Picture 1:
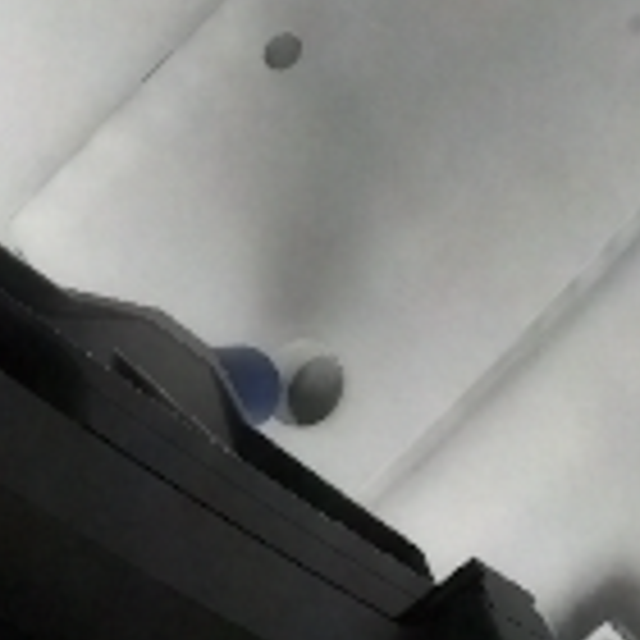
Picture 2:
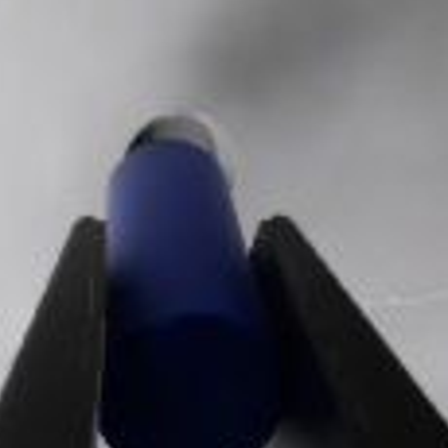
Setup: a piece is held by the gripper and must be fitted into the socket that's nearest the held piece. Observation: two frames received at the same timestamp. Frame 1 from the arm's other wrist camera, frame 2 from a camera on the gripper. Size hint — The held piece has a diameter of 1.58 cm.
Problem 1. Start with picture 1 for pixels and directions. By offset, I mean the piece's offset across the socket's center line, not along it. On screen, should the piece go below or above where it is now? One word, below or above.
above
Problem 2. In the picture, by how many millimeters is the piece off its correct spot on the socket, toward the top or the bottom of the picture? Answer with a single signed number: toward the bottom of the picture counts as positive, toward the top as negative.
+5 mm
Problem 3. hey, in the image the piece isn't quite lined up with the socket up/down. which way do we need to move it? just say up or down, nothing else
up
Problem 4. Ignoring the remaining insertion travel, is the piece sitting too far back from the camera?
Yes.
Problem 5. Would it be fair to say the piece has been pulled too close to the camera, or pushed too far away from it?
pushed
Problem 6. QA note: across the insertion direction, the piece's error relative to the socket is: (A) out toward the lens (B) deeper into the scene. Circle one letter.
B
